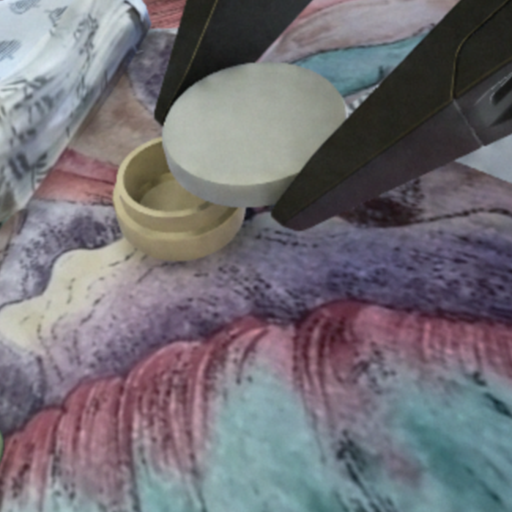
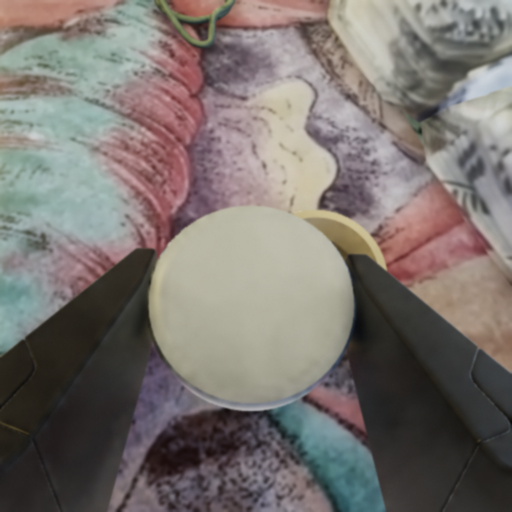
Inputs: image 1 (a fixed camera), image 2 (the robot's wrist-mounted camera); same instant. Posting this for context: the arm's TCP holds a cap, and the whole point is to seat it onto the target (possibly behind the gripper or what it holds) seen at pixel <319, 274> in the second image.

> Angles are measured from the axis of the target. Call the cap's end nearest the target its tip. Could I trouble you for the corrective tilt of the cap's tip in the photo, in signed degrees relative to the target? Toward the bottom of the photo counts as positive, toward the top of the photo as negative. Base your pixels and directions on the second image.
-7°

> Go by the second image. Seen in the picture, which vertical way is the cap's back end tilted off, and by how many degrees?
Up, 7°

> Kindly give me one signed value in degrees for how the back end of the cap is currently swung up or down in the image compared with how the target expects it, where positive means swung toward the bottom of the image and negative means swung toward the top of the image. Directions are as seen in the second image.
-7°

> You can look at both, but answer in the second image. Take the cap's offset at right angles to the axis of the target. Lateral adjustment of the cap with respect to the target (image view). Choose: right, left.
Right

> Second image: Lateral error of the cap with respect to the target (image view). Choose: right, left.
Left

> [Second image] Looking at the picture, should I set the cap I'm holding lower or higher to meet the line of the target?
higher

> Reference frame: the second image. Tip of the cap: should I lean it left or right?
Left.
